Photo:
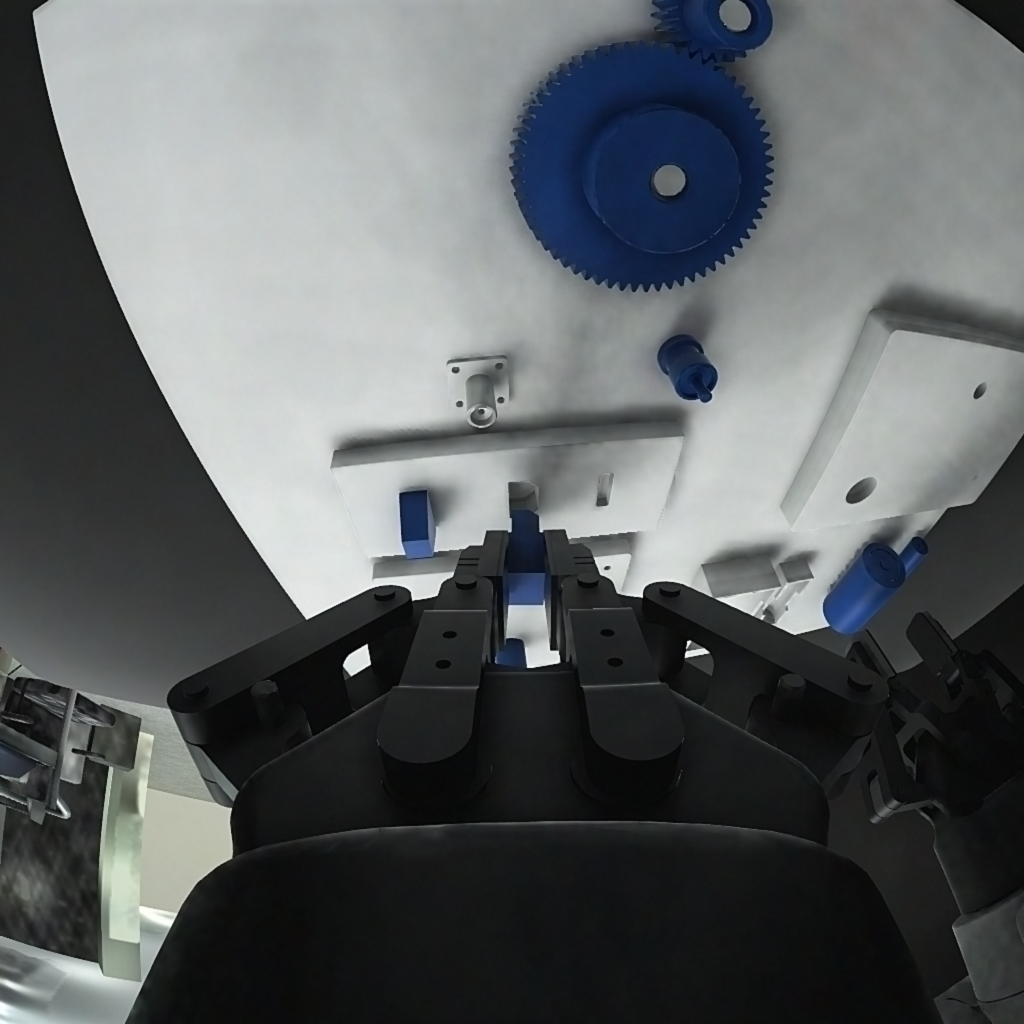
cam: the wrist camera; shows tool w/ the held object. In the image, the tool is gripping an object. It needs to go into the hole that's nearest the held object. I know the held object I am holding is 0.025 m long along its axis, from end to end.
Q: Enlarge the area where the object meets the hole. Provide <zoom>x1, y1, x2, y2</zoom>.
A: <zoom>420, 450, 620, 650</zoom>
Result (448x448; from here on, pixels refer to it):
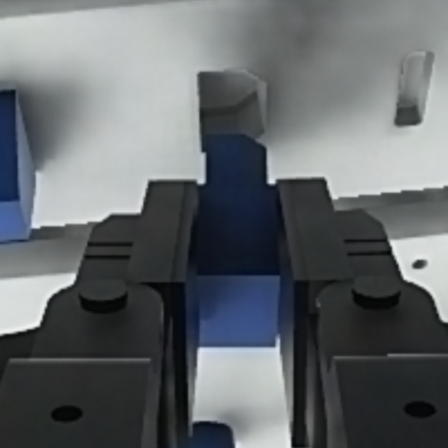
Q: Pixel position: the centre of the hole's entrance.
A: [232, 112]
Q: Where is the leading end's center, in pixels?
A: [235, 169]
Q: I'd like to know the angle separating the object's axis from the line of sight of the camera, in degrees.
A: 53 deg
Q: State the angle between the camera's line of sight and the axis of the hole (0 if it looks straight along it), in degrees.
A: 49 deg
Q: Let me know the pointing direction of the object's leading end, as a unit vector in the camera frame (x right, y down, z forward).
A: [0.00, -0.79, 0.62]
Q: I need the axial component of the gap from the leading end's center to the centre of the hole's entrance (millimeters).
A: 7 mm
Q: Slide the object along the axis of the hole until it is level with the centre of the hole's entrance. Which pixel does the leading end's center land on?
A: [229, 133]
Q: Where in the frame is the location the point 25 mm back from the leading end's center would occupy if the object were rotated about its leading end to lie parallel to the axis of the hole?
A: [256, 308]
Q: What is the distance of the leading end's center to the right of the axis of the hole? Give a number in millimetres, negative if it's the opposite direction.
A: -1
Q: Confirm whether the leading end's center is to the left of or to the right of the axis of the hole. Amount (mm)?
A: left, 1 mm
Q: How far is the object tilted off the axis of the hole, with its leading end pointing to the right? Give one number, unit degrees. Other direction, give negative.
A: +6
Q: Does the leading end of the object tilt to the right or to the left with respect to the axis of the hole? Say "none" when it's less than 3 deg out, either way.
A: right
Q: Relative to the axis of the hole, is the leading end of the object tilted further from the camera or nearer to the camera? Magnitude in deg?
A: nearer, 1 deg
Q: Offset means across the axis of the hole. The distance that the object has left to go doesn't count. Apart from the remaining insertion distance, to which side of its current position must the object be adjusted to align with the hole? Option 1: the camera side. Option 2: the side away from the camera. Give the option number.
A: 1
